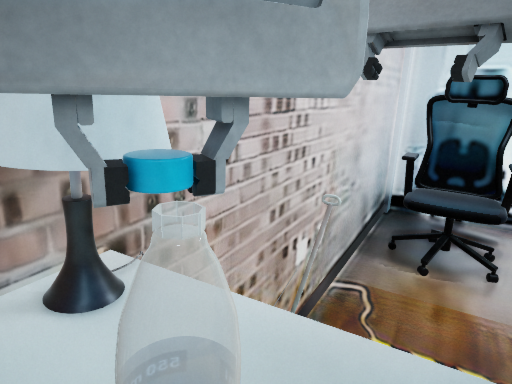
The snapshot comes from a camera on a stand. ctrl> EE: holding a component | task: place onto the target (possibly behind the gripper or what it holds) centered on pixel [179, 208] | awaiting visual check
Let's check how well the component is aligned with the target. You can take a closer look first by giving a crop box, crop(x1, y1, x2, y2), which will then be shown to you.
crop(10, 110, 190, 290)
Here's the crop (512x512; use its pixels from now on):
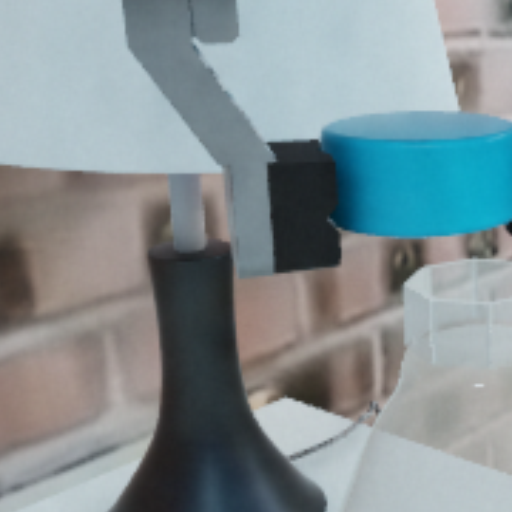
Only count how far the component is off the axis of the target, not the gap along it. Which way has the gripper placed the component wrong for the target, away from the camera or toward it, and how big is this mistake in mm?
Toward the camera, 2.6 mm.
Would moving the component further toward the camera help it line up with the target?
No
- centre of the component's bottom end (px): (425, 215)
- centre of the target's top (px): (480, 279)
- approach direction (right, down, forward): [-0.05, 0.96, 0.27]
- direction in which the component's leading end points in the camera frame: [-0.03, 0.97, 0.26]
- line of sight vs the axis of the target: 71.7°
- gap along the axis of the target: 12.2 mm
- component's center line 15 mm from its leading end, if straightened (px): (423, 124)
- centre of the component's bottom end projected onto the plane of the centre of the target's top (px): (427, 286)
